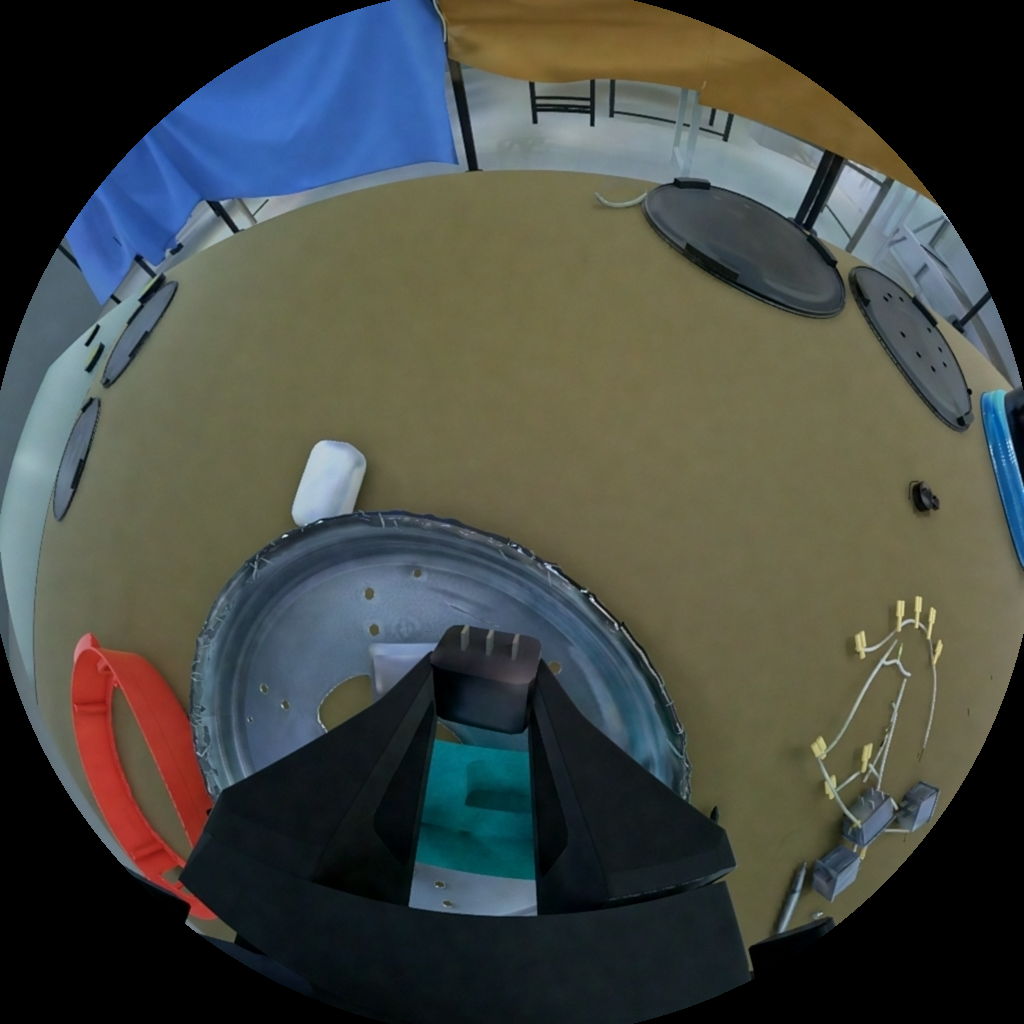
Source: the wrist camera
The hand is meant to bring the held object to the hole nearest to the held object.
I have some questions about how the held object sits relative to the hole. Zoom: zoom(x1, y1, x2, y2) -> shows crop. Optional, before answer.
zoom(290, 610, 590, 910)
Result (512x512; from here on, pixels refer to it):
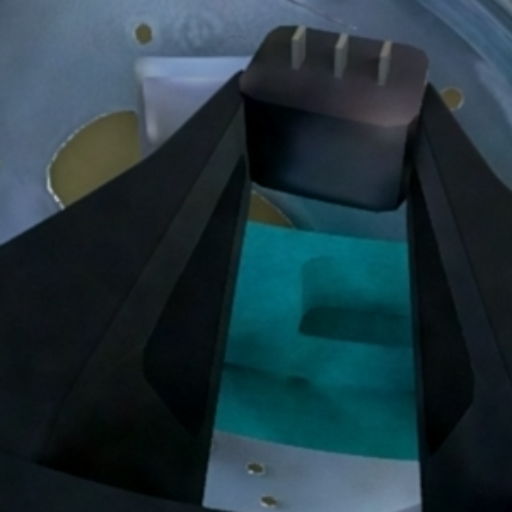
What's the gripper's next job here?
Swing the held object's tail end 13° farther from the camera, pivoting on its leading end. Turn it 4° counterclockwise, as seen from its tail end. Move the held object 8.3 mm right and 9.9 mm closer to the camera. Then slide it straight in.
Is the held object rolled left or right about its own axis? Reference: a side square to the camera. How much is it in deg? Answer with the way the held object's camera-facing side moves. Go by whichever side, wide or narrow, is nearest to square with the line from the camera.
Left, 13°
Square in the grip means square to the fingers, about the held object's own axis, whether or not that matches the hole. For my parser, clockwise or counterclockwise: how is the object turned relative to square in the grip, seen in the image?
clockwise
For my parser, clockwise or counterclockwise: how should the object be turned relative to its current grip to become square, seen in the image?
counterclockwise
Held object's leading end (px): (334, 158)
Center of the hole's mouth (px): (372, 300)
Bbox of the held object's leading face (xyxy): [239, 106, 420, 217]
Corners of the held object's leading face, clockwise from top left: (277, 106), (420, 134), (401, 217), (239, 181)
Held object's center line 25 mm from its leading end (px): (337, 52)
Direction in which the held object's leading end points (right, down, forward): [-0.06, 0.95, 0.29]
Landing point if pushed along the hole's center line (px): (331, 264)
